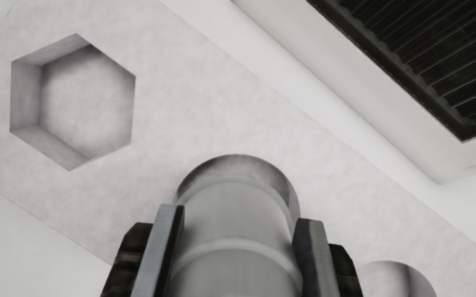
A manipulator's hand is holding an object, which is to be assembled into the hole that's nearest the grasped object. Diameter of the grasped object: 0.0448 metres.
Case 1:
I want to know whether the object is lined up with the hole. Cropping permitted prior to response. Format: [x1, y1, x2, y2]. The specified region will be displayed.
[90, 57, 330, 297]
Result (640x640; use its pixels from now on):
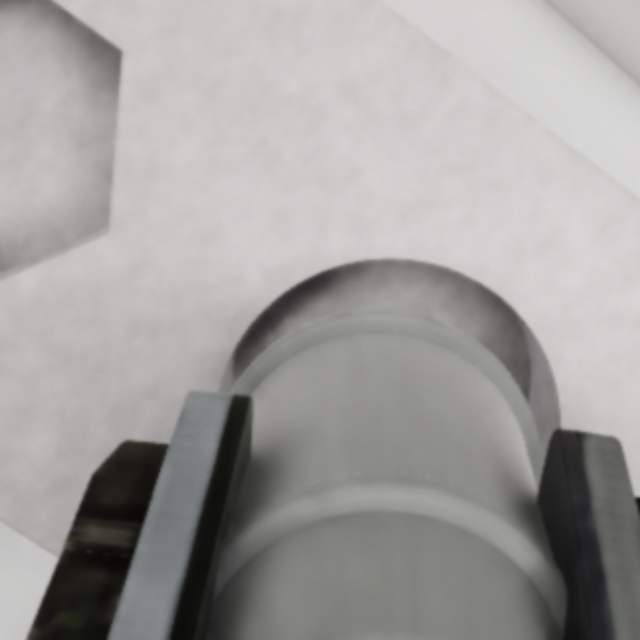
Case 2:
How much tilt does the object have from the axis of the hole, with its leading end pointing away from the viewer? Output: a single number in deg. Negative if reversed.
0
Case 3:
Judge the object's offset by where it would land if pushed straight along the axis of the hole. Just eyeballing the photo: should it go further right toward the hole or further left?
It should go further right.
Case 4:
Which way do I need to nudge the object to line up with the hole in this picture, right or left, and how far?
Right, 2 mm
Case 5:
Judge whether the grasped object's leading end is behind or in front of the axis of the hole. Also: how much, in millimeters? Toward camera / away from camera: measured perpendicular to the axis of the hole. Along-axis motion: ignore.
behind, 3 mm
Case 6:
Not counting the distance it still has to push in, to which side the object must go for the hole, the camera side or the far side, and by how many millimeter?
To the camera side, 3 mm.
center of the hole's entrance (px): [388, 429]
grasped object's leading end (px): [376, 465]
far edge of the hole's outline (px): [405, 590]
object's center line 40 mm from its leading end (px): [382, 612]
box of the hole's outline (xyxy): [214, 258, 559, 591]
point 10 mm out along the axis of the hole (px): [391, 454]
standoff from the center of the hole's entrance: 5 mm
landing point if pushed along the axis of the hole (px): [374, 451]
